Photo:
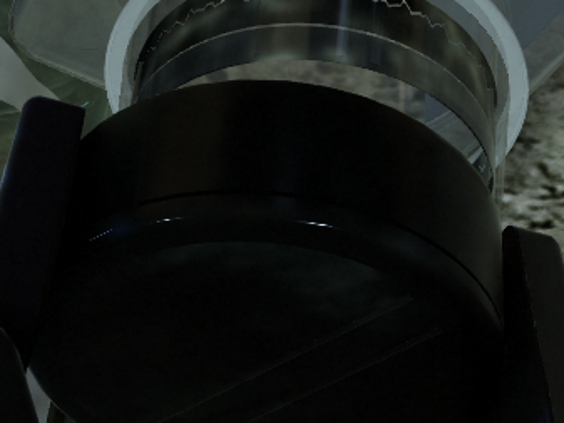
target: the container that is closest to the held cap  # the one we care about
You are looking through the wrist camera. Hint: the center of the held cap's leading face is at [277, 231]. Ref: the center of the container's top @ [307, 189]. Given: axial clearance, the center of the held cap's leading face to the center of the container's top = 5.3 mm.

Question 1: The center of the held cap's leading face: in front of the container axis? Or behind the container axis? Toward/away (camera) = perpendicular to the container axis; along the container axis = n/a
Behind
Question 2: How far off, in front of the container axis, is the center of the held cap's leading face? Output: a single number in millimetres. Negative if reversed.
-2.2
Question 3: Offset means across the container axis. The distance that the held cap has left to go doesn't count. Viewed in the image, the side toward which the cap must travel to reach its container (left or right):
Right
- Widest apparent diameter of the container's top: 393 px
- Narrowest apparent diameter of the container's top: 251 px
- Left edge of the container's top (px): [109, 170]
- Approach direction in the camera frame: [0.03, -0.68, 0.73]
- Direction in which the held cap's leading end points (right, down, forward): [0.04, -0.68, 0.73]
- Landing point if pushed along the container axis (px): [280, 197]
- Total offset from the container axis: 3.8 mm
